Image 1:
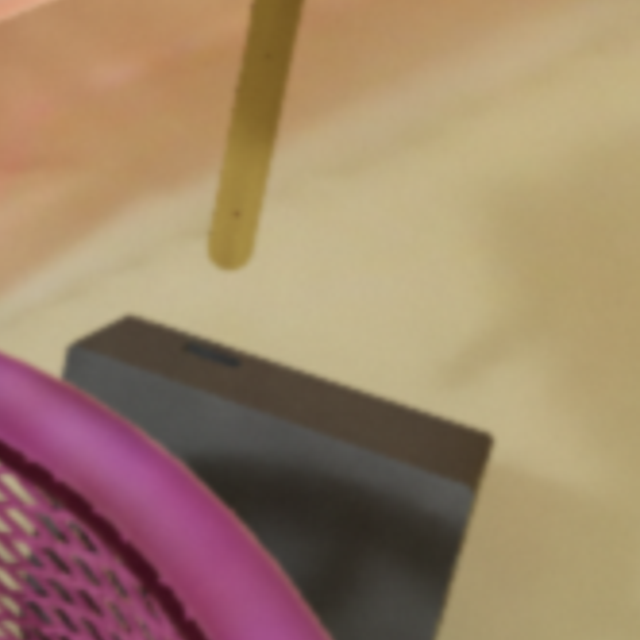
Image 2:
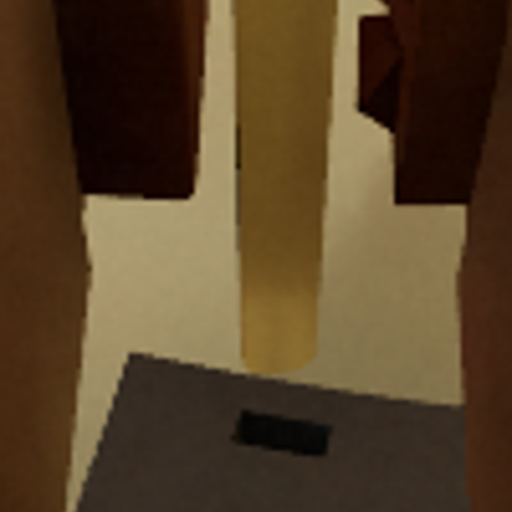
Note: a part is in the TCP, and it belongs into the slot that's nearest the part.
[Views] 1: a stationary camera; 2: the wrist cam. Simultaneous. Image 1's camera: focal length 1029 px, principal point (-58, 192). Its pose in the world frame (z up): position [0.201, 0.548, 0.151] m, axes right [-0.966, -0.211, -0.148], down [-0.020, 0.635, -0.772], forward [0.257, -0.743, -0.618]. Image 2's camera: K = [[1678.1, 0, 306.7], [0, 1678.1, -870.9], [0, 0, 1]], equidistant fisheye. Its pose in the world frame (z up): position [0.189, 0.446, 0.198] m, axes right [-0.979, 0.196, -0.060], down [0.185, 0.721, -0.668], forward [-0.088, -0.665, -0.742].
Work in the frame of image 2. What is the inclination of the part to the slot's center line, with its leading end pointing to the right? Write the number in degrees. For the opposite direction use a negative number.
0

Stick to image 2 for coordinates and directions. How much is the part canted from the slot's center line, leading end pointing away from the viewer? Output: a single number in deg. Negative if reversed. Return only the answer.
+8

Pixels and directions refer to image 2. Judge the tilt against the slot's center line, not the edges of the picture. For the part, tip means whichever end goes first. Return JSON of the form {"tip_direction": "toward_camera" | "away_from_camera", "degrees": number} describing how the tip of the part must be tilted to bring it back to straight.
{"tip_direction": "toward_camera", "degrees": 8}

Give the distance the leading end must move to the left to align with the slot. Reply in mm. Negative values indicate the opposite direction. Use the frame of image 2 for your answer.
-0.6

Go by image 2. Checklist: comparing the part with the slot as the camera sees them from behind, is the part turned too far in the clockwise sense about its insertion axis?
No
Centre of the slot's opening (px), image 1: (211, 355)
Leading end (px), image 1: (226, 268)
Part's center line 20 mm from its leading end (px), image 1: (254, 123)
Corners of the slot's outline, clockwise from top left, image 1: (179, 348), (188, 342), (244, 361), (235, 368)
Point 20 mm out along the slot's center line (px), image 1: (242, 213)
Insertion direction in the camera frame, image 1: [-0.15, 0.97, 0.22]
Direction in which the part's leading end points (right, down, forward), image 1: [-0.09, 0.94, 0.33]
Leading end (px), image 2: (277, 366)
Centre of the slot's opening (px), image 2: (282, 434)
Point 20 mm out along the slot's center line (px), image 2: (286, 320)
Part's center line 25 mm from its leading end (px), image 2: (280, 234)
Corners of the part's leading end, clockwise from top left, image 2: (245, 363), (307, 355), (309, 368), (248, 377)
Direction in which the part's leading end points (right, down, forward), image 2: [-0.02, 0.91, 0.42]
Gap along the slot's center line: 12.2 mm
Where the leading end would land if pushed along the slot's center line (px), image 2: (275, 432)
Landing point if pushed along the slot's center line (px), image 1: (207, 353)
